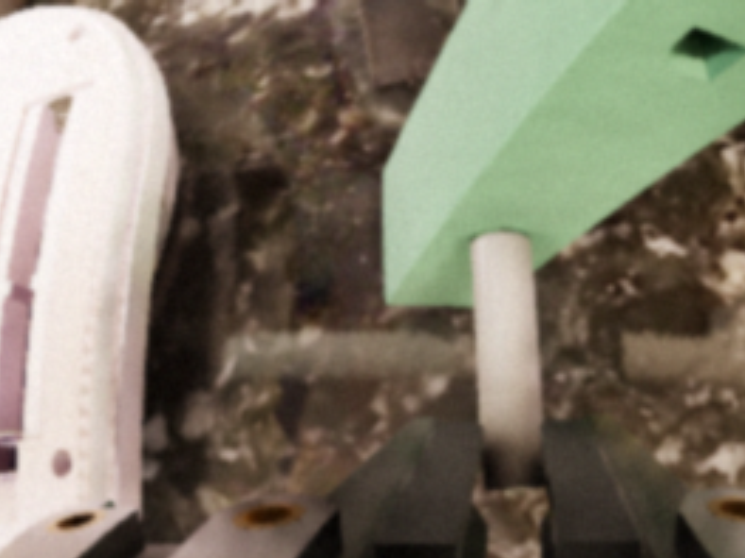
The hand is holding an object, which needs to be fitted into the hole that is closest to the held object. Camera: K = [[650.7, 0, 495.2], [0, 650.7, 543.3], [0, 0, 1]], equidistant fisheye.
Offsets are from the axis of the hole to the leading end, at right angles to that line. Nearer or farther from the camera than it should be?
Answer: nearer
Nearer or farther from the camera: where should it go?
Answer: farther
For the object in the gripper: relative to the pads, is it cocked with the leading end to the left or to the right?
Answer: left
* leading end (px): (501, 240)
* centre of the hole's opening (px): (500, 239)
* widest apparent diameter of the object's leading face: 60 px
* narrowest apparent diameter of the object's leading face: 22 px
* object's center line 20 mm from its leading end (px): (507, 349)
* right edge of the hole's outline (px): (530, 238)
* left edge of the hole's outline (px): (469, 241)
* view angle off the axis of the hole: 67°
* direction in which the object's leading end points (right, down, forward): [-0.05, -1.00, -0.07]
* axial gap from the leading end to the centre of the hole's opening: 0.0032 m
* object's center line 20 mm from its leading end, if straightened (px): (507, 349)
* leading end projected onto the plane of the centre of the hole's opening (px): (499, 223)
